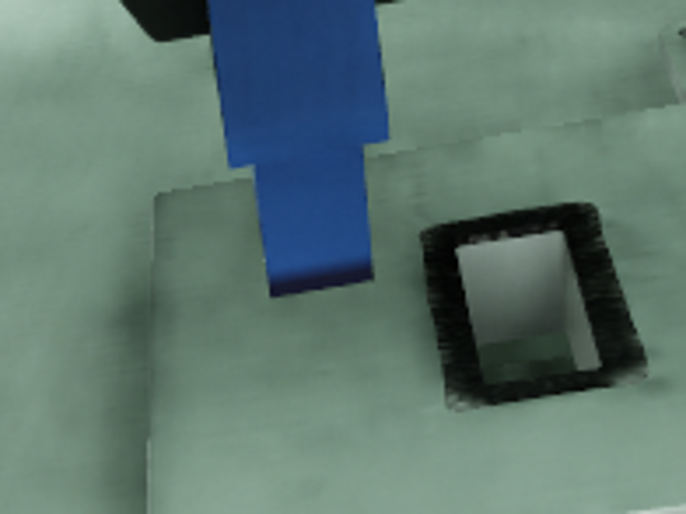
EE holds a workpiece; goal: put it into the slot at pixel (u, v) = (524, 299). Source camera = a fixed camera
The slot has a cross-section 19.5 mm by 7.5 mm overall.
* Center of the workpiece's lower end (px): (306, 205)
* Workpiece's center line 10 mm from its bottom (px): (290, 62)
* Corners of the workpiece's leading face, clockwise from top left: (244, 137), (338, 120), (373, 280), (270, 298)
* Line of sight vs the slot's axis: 60 deg
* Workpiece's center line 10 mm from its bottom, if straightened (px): (287, 54)
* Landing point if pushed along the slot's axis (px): (321, 333)
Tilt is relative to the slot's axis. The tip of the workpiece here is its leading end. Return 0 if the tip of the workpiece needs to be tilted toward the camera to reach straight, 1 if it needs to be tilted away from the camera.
0
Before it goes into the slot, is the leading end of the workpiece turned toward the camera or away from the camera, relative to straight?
away
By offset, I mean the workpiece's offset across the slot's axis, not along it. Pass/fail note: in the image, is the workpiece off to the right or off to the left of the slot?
Off to the left
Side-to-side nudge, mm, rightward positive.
13 mm
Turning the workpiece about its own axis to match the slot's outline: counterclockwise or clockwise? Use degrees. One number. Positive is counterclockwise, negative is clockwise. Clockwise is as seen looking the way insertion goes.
-3
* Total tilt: 6 deg
